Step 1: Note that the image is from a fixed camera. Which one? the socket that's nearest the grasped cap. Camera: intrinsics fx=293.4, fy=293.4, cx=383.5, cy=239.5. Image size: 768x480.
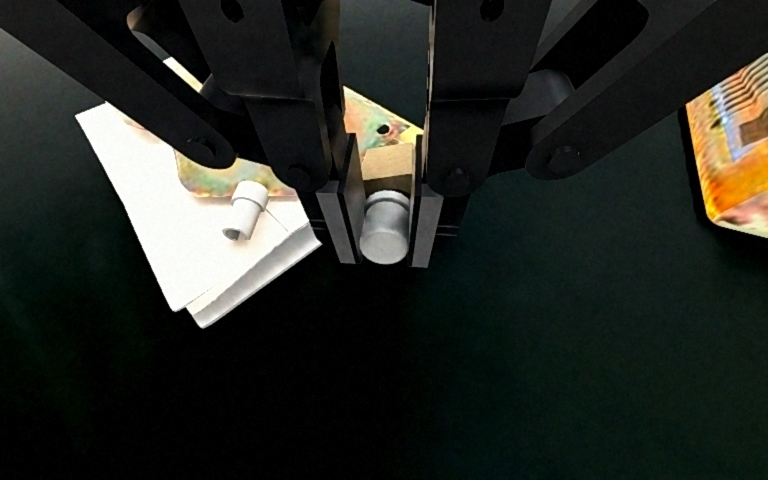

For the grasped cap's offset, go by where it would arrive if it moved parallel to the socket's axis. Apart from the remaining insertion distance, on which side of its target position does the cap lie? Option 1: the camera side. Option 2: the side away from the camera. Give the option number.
1
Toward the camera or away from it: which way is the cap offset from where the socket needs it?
Toward
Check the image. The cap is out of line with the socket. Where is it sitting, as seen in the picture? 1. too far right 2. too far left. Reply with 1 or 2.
2
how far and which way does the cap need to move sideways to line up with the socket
1.7 mm right
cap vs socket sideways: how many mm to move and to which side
1.7 mm, right
